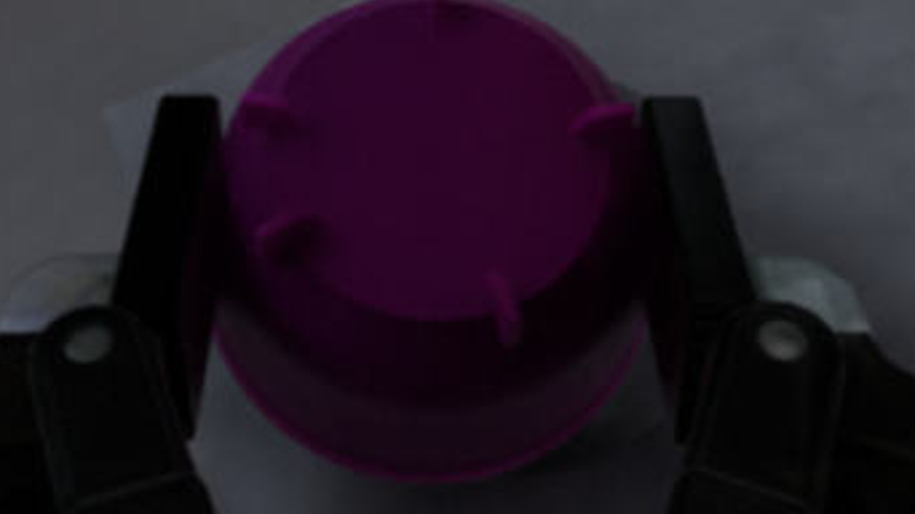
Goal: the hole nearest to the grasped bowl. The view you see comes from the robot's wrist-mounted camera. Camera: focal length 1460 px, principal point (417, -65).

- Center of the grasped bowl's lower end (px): (427, 248)
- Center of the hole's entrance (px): (511, 250)
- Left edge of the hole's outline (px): (294, 317)
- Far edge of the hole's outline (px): (455, 77)
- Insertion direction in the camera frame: [0.18, 0.65, 0.74]
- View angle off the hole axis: 30°
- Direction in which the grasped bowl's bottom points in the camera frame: [-0.03, 0.54, 0.84]
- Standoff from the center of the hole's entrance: 13.6 mm
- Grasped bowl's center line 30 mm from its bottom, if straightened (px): (384, 121)
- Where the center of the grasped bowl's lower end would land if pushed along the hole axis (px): (444, 297)

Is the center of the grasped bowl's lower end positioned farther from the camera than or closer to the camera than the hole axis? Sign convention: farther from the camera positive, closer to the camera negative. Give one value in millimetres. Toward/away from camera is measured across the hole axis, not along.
-3.9

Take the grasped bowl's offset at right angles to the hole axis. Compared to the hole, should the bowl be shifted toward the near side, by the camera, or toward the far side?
Toward the far side, 3.9 mm.

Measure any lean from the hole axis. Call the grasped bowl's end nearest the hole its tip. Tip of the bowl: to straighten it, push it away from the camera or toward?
Toward

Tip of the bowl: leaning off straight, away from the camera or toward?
Away

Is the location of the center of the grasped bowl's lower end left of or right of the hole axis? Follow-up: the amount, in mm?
Left, 10.9 mm

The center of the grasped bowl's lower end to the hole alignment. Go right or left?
Right

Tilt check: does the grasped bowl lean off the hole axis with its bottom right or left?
Left

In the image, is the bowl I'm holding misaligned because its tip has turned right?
No
